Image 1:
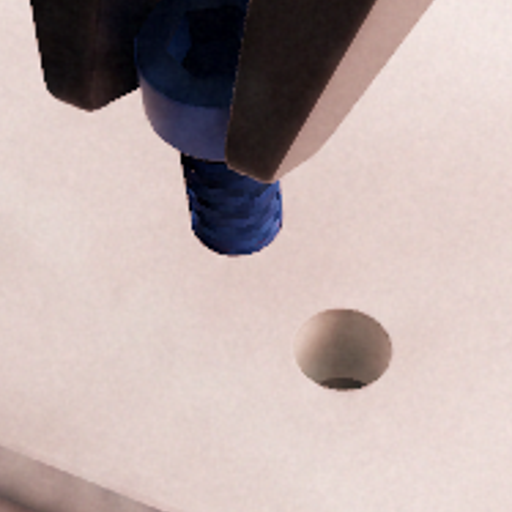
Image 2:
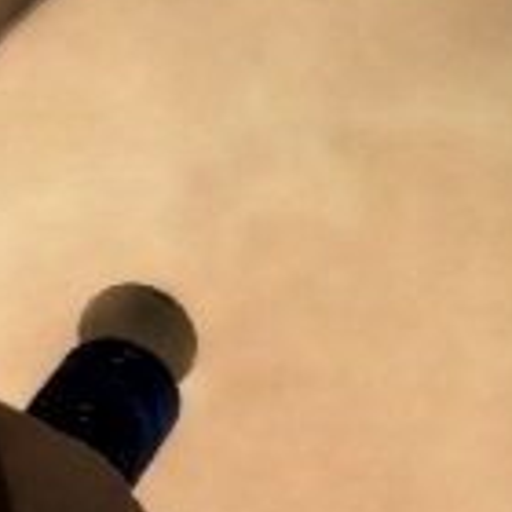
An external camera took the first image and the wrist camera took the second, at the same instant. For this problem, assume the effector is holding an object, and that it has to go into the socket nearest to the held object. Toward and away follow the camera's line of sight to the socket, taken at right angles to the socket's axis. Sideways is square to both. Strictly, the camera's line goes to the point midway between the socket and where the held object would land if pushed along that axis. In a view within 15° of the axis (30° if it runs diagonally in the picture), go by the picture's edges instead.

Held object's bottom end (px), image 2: [119, 392]
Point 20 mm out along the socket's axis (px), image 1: [340, 236]
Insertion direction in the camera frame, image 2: [0.34, -0.51, 0.79]
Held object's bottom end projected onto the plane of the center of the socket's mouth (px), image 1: [247, 335]
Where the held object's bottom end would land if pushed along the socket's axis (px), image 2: [201, 253]
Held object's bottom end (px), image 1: [237, 220]
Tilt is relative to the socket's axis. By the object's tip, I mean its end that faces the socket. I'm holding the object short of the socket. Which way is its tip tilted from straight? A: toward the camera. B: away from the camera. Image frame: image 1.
B
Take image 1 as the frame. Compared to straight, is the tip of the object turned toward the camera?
No
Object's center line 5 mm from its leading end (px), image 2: [93, 429]
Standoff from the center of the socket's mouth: 20.7 mm
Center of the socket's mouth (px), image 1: [341, 348]
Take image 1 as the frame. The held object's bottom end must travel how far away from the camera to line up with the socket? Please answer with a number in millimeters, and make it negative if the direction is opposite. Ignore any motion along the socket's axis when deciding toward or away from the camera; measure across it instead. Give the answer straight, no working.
-1.7
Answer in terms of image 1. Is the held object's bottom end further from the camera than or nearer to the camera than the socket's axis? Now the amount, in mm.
Further, 1.7 mm
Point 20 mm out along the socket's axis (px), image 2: [53, 477]
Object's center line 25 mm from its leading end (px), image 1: [220, 63]
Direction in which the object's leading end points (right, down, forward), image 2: [0.38, -0.48, 0.79]
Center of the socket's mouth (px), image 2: [137, 339]
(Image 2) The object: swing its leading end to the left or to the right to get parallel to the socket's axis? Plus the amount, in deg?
Left, 3°
